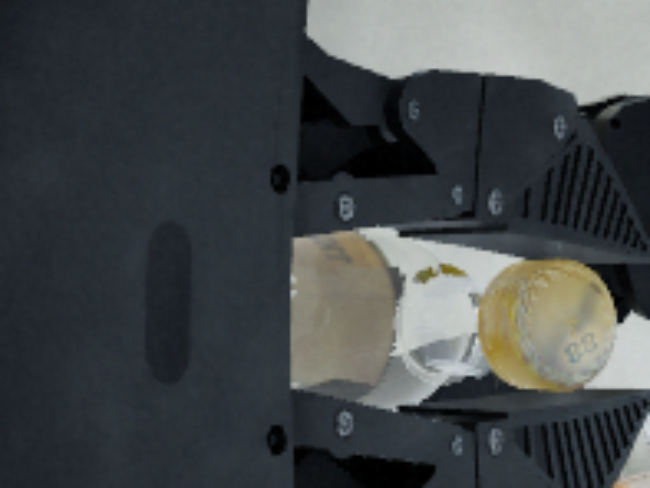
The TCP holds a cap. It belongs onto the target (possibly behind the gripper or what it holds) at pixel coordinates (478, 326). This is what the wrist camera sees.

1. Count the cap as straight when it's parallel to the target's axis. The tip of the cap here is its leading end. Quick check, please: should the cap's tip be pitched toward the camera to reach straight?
Yes
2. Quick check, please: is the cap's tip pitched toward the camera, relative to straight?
No
